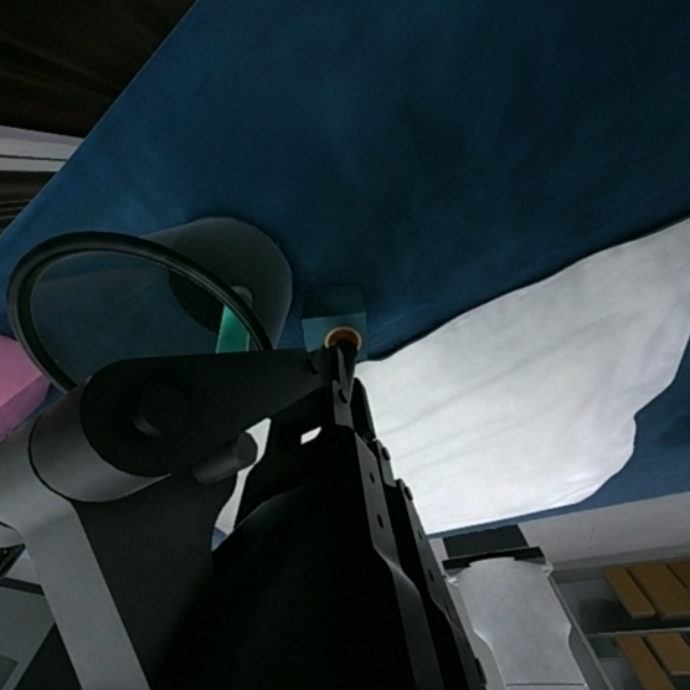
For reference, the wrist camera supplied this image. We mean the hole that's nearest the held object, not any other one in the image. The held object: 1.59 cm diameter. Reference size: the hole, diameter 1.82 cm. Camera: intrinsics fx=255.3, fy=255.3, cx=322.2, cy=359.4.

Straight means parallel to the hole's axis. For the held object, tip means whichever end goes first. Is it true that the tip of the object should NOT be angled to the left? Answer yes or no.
no
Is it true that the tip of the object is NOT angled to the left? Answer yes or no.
yes
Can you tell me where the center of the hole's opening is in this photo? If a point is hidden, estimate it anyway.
[343, 342]
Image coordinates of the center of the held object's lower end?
[344, 350]
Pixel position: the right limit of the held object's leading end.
[358, 350]
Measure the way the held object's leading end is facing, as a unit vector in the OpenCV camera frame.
[0.19, -0.58, 0.79]
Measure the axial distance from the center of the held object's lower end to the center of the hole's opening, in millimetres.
7.6 mm
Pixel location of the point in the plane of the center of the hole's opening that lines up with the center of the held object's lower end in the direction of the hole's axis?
[343, 343]
